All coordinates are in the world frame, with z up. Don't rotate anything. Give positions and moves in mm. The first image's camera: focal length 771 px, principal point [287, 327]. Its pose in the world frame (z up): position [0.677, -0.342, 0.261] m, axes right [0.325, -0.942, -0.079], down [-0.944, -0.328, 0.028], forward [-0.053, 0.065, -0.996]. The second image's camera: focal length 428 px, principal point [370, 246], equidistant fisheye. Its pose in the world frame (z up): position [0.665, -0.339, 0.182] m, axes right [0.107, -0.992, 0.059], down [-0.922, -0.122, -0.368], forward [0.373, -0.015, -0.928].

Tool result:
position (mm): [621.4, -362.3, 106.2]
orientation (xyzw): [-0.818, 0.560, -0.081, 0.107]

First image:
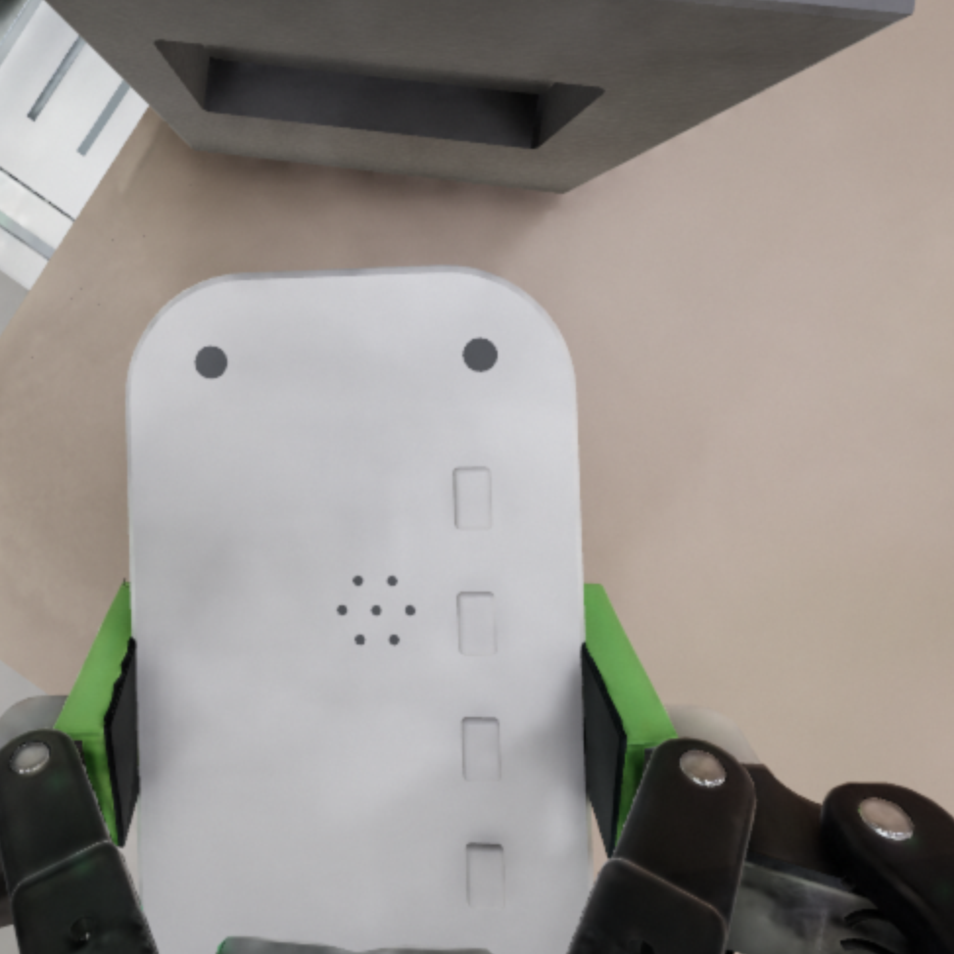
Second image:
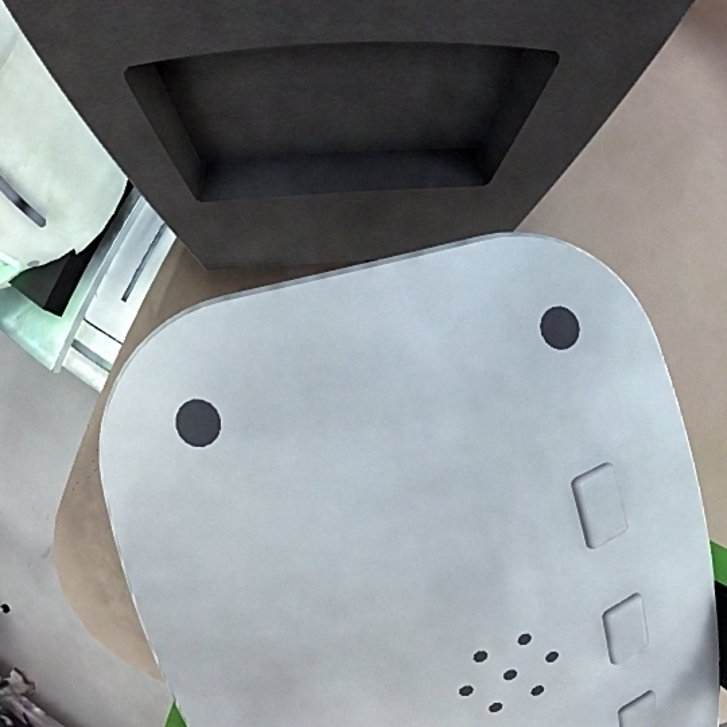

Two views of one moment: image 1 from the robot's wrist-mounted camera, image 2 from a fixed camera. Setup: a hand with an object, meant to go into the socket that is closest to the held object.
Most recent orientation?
[-0.818, 0.560, -0.081, 0.107]
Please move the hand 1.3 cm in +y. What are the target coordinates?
[621.4, -349.3, 106.2]
